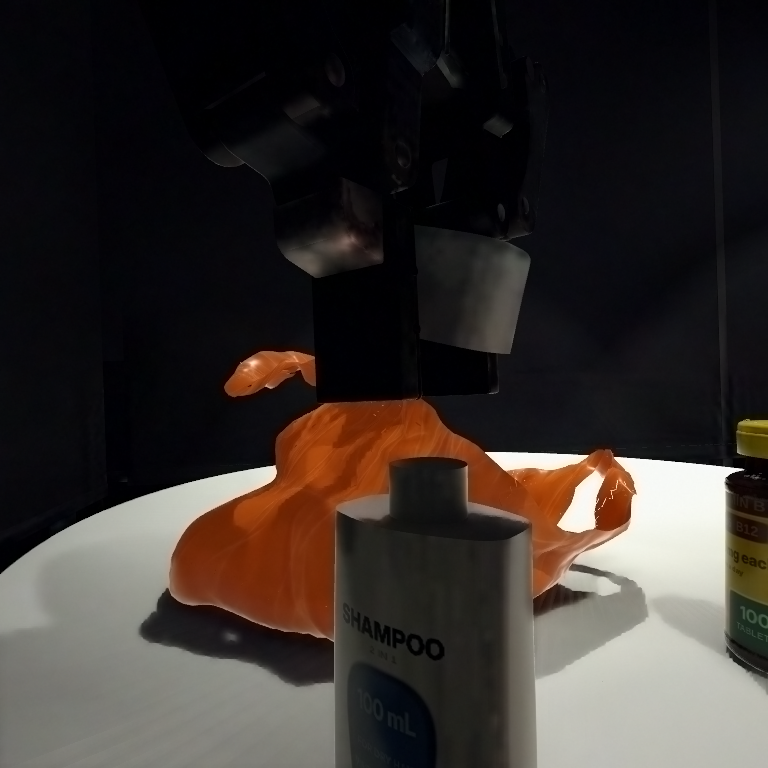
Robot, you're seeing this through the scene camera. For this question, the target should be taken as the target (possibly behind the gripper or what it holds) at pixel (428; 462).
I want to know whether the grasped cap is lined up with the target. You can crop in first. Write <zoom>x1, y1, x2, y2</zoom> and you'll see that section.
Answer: <zoom>270, 150, 620, 500</zoom>
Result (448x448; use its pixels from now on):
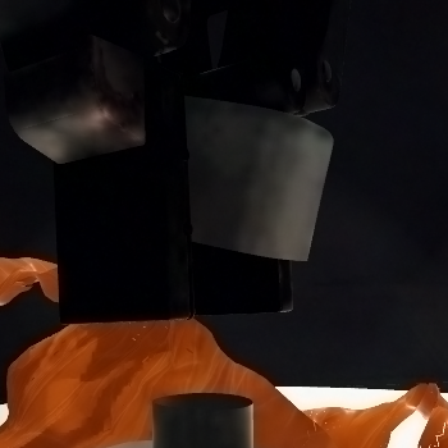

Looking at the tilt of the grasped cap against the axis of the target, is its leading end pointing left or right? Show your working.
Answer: Leading end at x=178, y=234
20 mm back along its center line: x=200, y=120
If it were straight, that would be at x=179, y=122
The difference has a component of 21.7 px right
At about 5.72 px/mm, that's 21.7 / 5.72 = 3.8 mm
Its rear end leans asin(3.8 / 20) = 11° that way, so its leading end points left
=> Left

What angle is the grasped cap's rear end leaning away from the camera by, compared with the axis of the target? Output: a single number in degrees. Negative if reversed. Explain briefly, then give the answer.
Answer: If it were straight, the grasped cap would be seen about 96° from end-on
It's seen about 87° from end-on
Its rear end leans 96 - 87 = 9° closer to the camera, so its leading end points farther from the camera
=> -9

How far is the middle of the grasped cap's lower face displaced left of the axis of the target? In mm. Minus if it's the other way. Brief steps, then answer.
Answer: Leading end at x=178, y=234, target at x=202, y=399
Gap along the axis ≈ 29.4 mm
Pushed straight on, it lands at x=178, y=400
Its miss has a component of 24.1 px left
Scale that way ≈ 5.63 px/mm
Offset = 24.1 / 5.63 = 4.3 mm
=> +4.3

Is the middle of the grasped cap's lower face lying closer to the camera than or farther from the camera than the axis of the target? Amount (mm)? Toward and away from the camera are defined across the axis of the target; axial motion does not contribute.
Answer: 0.8 mm closer

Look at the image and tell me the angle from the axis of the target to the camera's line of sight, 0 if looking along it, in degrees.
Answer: 81

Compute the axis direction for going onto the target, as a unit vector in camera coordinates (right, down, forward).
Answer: [0.00, 1.00, 0.00]

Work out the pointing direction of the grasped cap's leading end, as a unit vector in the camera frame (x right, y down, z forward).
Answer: [-0.18, 0.97, 0.16]

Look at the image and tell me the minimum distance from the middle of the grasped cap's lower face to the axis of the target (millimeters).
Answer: 4.4
